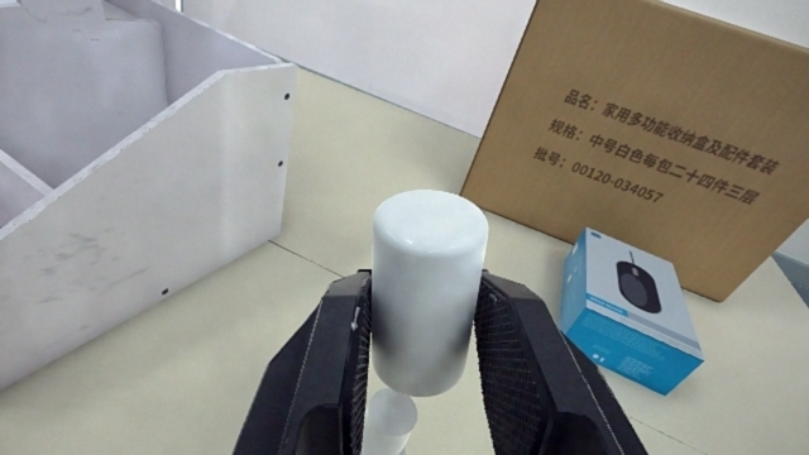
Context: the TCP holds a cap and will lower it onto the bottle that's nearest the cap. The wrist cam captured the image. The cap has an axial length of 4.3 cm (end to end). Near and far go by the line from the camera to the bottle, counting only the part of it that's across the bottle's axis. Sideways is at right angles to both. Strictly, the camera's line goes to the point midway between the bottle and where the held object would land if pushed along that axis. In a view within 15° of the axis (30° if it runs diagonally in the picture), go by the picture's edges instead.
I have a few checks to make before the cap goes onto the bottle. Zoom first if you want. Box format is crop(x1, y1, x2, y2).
crop(190, 115, 530, 455)
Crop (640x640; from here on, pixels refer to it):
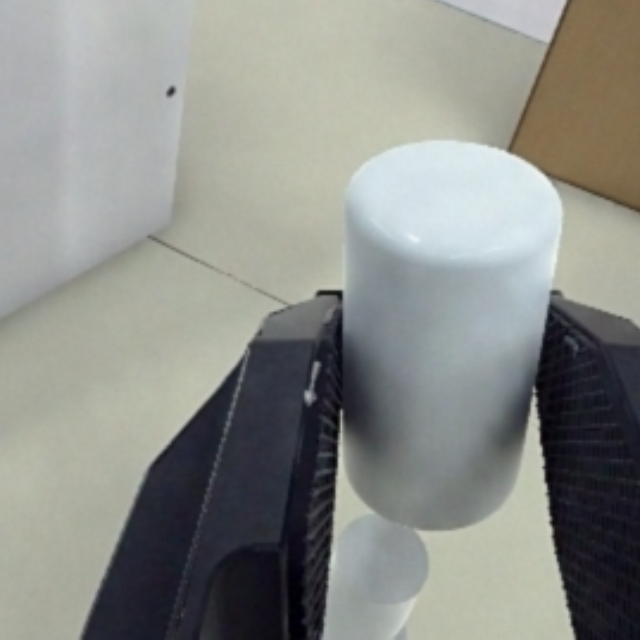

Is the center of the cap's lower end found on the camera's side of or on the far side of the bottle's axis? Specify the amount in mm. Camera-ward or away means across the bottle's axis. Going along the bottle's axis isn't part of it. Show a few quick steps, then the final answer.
Leading end at (430, 453), bottle at (384, 553)
Gap along the axis ≈ 22.8 mm
Pushed straight on, it lands at (389, 545)
Its miss has a component of 10.1 px away from the camera
Scale that way ≈ 5.97 px/mm
Offset = 10.1 / 5.97 = 1.7 mm
=> far side, 1.7 mm

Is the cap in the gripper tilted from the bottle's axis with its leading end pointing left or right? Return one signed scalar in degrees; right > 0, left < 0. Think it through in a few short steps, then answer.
Leading end at (430, 453)
30 mm back along its center line: (446, 279)
If it were straight, that would be at (503, 291)
The difference has a component of 57.2 px left
At about 8.87 px/mm, that's 57.2 / 8.87 = 6.4 mm
Its upper end leans asin(6.4 / 30) = 12° that way, so its leading end points right
=> 12
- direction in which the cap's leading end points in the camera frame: [-0.04, 0.83, 0.55]
